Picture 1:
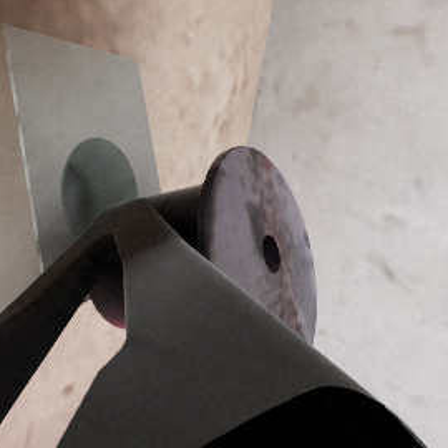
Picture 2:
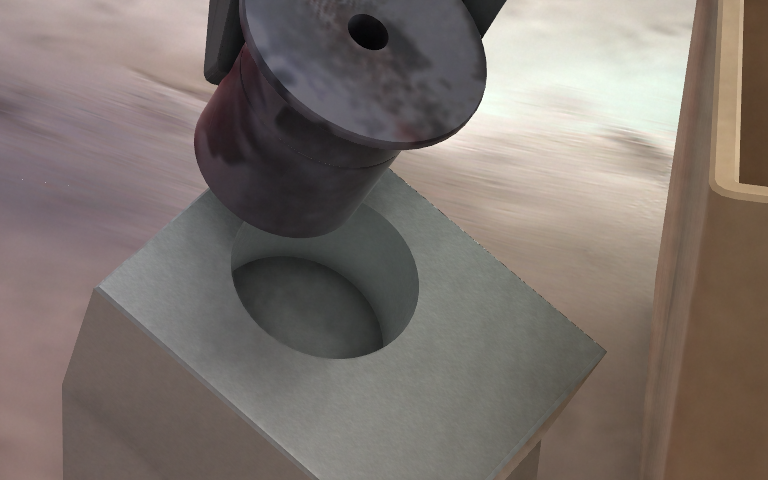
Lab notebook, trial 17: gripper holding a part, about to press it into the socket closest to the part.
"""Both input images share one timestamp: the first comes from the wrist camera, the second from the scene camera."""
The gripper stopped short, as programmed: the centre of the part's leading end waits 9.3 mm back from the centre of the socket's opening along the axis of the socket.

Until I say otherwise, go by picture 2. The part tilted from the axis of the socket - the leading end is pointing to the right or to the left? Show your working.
Leading end at (276, 164)
30 mm back along its center line: (338, 75)
If it were straight, that would be at (314, 76)
The difference has a component of 20.9 px to the right
At about 5.48 px/mm, that's 20.9 / 5.48 = 3.8 mm
Its tail end leans asin(3.8 / 30) = 7° that way, so its leading end points to the left
=> left
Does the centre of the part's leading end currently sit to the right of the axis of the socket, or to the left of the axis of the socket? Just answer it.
left
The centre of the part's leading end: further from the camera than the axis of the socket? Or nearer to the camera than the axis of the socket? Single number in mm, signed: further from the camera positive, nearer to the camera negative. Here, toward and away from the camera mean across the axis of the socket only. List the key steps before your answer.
Picture 2: leading end at (276, 164), socket at (325, 272)
Picture 1: leading end at (128, 262), socket at (104, 194)
Let g be the gap along the axis, d the offset away from picture 2's camera, and s the offset to the right in picture 2
s ≈ -17.4 mm
In picture 2 it looks 14.5 mm out along the axis: 0.55 g + 0.83 d + 0.03 s = 14.5
In picture 1 it looks 4.5 mm out along the axis: 0.76 g - 0.59 d - 0.25 s = 4.5
Solving: g = 9.4 mm, d = 11.9 mm
=> 11.9
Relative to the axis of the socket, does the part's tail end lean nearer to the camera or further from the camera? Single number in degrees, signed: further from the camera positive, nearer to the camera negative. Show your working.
If it were straight, the part would be seen about 36° from end-on
It's seen about 41° from end-on
Its tail end leans 41 - 36 = 5° further from the camera, so its leading end points nearer to the camera
=> 5
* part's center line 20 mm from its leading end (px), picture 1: (182, 259)
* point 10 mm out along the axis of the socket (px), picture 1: (129, 191)
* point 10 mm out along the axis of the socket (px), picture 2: (338, 246)
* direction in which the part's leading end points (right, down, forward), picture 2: [-0.41, 0.52, 0.75]
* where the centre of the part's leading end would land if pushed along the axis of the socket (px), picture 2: (266, 189)
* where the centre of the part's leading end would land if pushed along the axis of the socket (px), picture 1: (104, 262)
